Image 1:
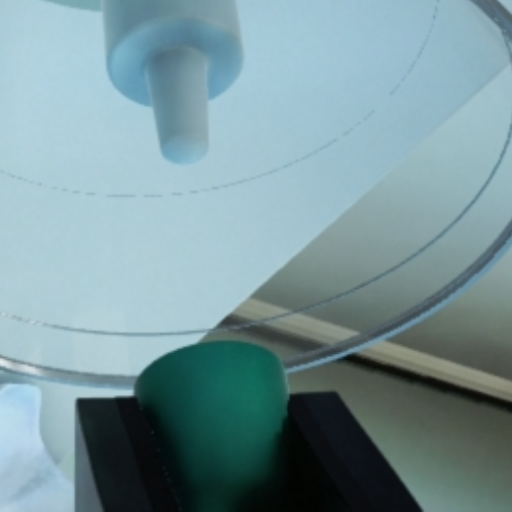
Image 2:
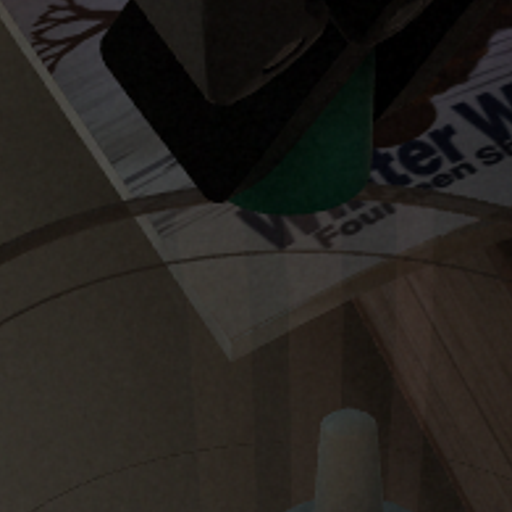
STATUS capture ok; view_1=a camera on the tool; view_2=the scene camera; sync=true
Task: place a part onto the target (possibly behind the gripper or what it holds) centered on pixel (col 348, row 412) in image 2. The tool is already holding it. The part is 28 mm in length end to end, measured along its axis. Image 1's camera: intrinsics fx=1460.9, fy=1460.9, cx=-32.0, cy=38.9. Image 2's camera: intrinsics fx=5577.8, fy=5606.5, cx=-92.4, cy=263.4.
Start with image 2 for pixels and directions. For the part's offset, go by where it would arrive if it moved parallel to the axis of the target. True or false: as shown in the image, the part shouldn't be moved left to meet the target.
True

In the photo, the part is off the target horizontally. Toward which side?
The left side

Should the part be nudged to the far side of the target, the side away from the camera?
No

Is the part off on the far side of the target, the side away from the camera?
Yes
